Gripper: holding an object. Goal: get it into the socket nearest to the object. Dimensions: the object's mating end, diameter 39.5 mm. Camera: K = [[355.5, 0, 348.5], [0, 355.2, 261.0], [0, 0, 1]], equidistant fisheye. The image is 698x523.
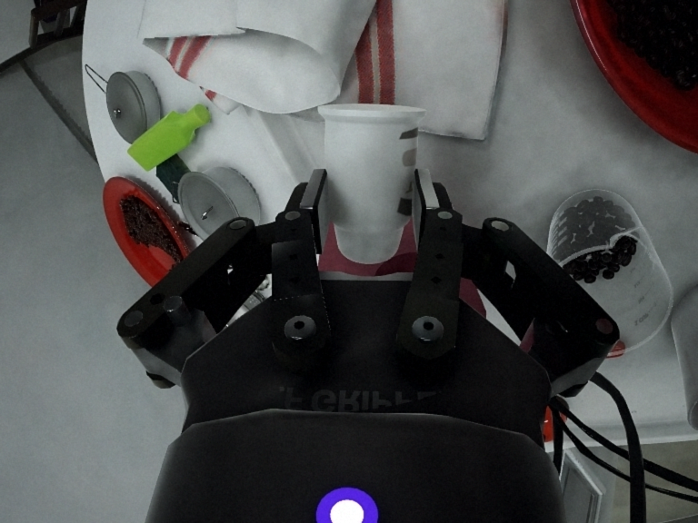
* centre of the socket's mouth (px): x=411, y=273
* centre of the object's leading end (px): x=367, y=254
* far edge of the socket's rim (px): x=405, y=253
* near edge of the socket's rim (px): x=417, y=296
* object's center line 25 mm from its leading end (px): x=369, y=206
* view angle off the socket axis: 54°
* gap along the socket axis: 25.8 mm
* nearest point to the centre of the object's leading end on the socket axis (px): x=404, y=233
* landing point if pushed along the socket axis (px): x=377, y=294
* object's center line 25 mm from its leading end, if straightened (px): x=356, y=209

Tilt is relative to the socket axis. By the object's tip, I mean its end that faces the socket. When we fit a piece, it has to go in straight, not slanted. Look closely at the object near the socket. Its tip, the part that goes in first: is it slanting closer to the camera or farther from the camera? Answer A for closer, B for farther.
A

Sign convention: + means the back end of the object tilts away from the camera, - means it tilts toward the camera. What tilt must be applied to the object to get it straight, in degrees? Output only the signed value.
-5

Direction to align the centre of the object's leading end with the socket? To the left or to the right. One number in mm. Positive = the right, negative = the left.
20.4

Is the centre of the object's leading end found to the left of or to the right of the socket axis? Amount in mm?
20.4 mm left

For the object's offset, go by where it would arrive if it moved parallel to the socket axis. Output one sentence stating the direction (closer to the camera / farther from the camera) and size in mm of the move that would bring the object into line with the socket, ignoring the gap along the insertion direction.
Move it 12.7 mm farther from the camera.

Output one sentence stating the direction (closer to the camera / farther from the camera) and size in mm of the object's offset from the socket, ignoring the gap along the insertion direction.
The object is 12.7 mm closer to the camera.

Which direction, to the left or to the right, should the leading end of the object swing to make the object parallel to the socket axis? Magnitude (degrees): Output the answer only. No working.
14° right

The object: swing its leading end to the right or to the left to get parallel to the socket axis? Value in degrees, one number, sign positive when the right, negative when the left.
14
